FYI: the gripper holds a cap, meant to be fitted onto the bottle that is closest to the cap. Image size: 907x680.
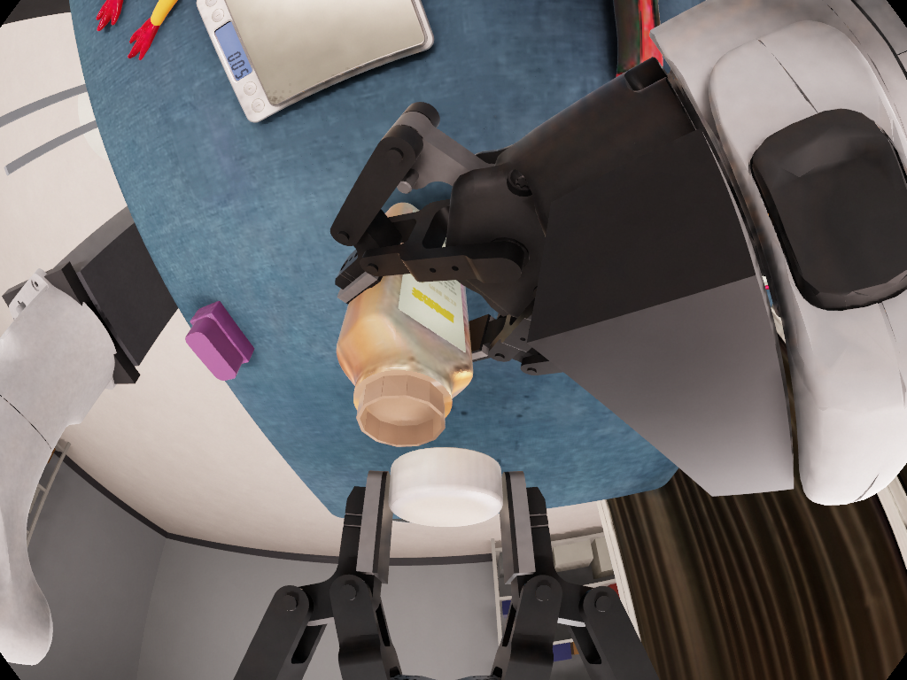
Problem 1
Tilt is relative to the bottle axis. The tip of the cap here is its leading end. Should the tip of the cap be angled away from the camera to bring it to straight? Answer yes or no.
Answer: yes
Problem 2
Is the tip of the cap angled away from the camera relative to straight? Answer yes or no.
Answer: no
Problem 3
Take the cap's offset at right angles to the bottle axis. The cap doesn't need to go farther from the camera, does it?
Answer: No, it doesn't.
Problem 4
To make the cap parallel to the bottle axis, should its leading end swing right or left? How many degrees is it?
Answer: 1° left
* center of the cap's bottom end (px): x=445, y=472
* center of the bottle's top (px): x=400, y=423
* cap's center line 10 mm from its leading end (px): x=445, y=497
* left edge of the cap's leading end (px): x=390, y=470
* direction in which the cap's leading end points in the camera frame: [-0.01, -0.70, 0.71]
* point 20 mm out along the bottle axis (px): x=397, y=468
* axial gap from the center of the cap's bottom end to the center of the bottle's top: 20 mm
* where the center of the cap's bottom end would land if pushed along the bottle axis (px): x=444, y=428
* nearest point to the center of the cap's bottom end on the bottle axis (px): x=397, y=468
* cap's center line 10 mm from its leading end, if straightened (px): x=446, y=496
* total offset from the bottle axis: 18 mm
